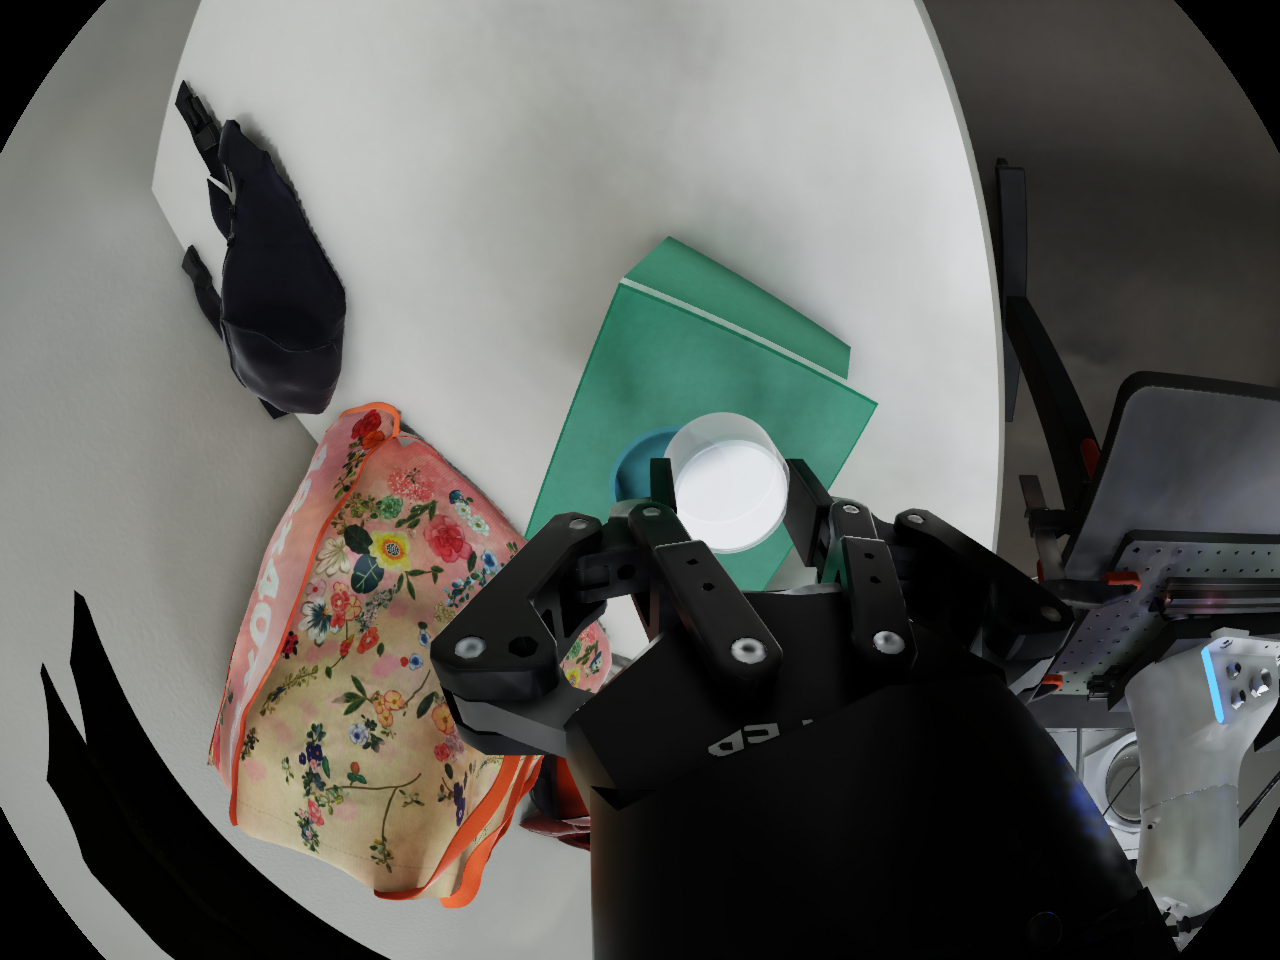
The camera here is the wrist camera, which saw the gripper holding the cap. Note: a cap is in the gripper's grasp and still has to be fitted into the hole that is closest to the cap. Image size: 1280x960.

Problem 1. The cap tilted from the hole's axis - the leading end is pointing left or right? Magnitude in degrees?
1 deg left
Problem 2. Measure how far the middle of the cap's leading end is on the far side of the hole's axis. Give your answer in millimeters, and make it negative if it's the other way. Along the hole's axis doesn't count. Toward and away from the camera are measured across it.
-5
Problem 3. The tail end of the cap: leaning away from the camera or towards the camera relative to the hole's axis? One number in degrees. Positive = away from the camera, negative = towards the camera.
-5
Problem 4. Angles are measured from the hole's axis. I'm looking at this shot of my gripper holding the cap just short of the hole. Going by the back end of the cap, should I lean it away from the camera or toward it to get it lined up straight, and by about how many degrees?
Away from the camera, 5°
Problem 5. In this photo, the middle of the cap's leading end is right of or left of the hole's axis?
Right
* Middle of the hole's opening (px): x=673, y=487
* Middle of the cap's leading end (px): x=719, y=470
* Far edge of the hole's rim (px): x=685, y=536
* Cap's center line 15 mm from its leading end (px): x=726, y=485
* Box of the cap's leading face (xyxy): [661, 412, 776, 523]
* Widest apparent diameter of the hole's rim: 118 px
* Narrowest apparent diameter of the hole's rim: 105 px
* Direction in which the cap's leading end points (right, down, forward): [0.00, -0.37, 0.93]
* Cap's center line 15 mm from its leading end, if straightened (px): x=725, y=488
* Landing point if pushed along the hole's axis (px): x=718, y=466
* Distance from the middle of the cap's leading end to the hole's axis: 20 mm
